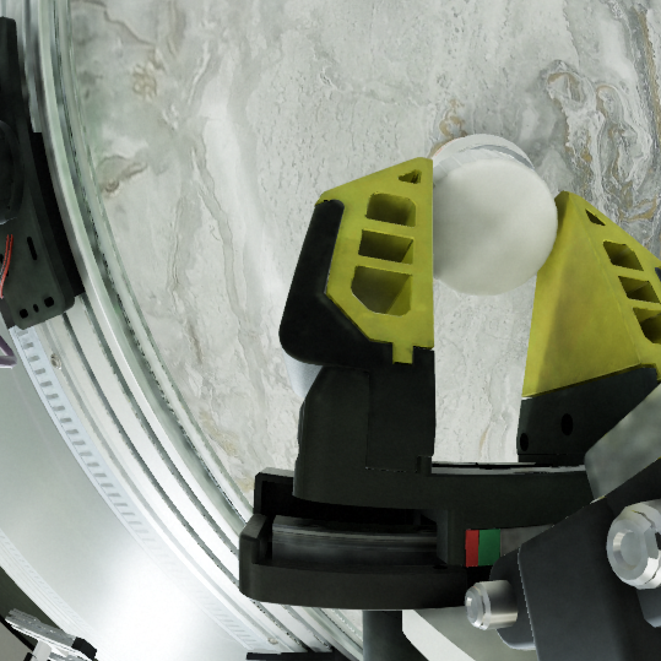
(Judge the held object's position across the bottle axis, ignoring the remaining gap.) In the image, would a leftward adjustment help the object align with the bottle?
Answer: No

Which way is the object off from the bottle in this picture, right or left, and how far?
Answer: Left, 5.5 mm

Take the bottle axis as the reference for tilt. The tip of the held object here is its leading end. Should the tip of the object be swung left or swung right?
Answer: It should be swung right.

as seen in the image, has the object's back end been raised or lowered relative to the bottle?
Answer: it's been lowered.

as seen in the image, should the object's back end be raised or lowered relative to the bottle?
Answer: it should be raised.

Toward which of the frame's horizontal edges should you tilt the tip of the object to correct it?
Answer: Toward the bottom edge

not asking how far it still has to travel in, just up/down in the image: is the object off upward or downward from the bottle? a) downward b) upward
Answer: a

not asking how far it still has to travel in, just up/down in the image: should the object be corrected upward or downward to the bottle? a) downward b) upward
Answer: b
